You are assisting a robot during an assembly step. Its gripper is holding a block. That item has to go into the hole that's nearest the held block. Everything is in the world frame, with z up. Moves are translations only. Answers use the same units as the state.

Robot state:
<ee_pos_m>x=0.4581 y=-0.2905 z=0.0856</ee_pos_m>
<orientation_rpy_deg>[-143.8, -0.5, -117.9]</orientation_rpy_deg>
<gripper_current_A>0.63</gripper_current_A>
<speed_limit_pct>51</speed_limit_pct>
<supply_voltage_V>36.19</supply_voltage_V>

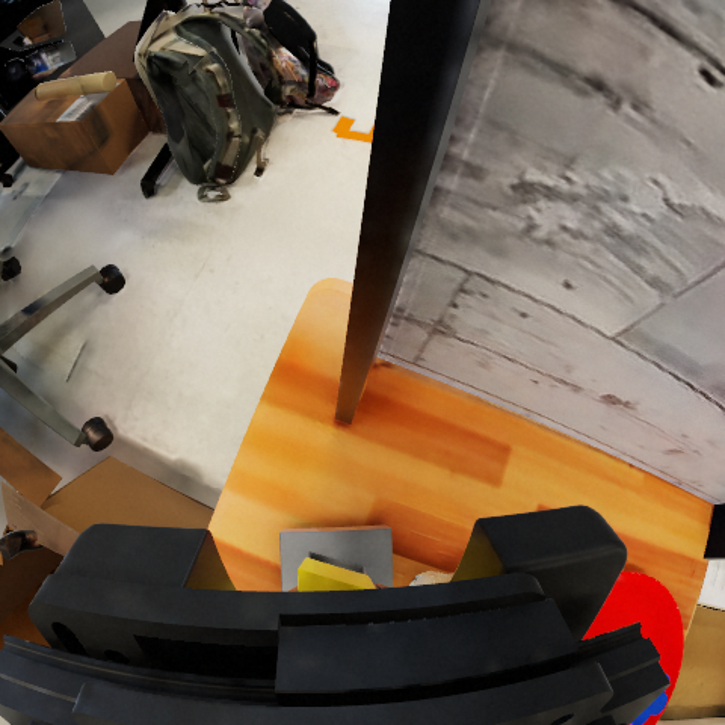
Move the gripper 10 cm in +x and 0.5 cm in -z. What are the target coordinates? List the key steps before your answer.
Now at x=0.4581 y=-0.2905 z=0.0856
Move by x=0.1000 y=0.0000 z=-0.0050
x: 0.4581 + 0.1000 = 0.5581
y: -0.2905 + 0.0000 = -0.2905
z: 0.0856 - 0.0050 = 0.0806
Answer: x=0.5581 y=-0.2905 z=0.0806

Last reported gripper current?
0.63 A
